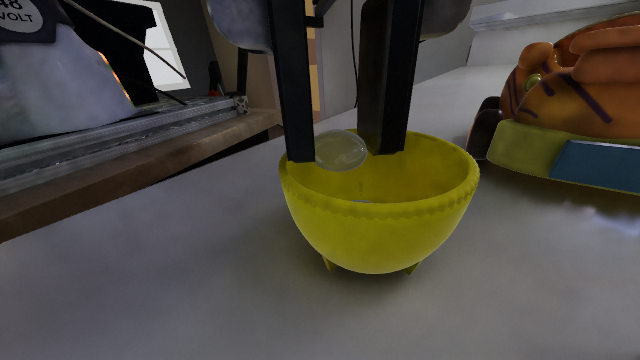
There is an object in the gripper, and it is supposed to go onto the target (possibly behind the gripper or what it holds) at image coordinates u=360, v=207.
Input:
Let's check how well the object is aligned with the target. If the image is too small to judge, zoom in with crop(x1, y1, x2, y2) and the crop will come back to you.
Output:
crop(230, 90, 400, 260)
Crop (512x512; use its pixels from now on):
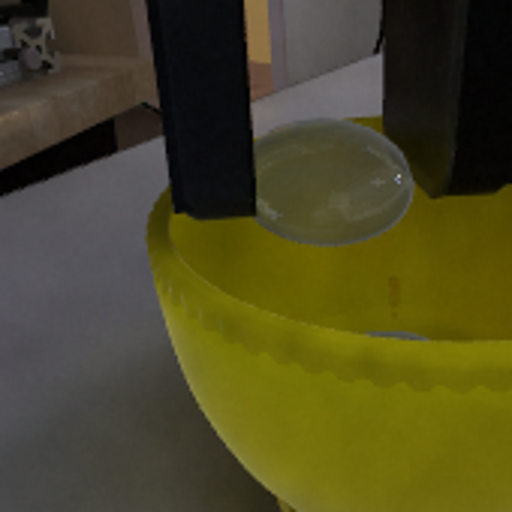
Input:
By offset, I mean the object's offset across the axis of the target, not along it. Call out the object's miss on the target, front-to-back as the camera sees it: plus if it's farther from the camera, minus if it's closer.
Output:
-4 mm
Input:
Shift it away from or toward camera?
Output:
Away
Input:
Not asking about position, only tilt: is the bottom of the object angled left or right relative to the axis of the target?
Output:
left
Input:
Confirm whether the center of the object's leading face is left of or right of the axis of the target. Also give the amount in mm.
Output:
left, 8 mm
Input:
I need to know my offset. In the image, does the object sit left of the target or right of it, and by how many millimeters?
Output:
Left of it, 8 mm
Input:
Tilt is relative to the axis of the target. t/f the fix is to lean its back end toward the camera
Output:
false
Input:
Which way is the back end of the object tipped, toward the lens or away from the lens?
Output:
Toward the lens
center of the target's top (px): (392, 353)
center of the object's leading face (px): (322, 199)
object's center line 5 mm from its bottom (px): (323, 159)
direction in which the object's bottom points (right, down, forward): [0.02, 0.76, 0.64]
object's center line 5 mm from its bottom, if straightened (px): (320, 156)
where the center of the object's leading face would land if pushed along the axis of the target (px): (328, 370)
